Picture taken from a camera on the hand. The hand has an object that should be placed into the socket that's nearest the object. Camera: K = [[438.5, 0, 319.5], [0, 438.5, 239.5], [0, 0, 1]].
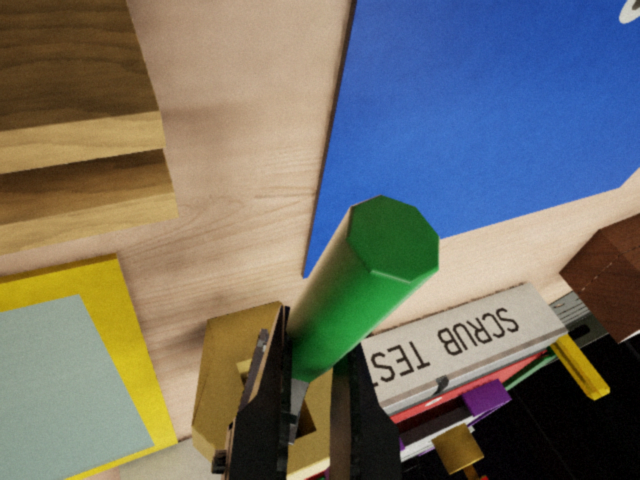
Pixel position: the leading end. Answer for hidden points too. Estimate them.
[275, 385]

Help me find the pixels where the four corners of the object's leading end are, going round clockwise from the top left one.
[259, 330], [312, 346], [292, 445], [231, 430]

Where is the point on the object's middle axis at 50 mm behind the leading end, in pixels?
[307, 344]

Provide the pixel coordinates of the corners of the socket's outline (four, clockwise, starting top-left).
[236, 363], [284, 348], [316, 430], [264, 451]

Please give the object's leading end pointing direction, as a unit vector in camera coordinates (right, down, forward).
[-0.29, 0.52, 0.80]

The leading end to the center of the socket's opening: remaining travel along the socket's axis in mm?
28.7 mm

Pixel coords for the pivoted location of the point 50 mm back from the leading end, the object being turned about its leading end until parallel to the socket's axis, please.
[294, 327]

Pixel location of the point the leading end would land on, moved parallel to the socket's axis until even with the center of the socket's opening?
[267, 408]

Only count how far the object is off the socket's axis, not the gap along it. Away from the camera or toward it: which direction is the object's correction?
Away from the camera.

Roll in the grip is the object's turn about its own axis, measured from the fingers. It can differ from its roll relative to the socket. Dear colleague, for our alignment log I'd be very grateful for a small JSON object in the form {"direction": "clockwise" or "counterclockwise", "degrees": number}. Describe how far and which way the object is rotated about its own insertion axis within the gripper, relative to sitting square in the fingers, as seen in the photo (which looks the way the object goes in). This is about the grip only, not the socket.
{"direction": "clockwise", "degrees": 9.9}

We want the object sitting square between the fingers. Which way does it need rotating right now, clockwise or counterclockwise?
It needs rotating counterclockwise, by 9.9°.

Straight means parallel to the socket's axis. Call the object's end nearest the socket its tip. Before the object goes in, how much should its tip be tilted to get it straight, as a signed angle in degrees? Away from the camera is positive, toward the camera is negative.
-4.5°

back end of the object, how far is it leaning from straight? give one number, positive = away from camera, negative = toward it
-4.5°

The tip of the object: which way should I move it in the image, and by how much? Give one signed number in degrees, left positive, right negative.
-6.8°

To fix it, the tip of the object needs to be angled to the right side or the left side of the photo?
It needs to be angled to the right side.

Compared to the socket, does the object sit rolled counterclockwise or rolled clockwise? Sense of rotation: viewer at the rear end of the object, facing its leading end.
Clockwise
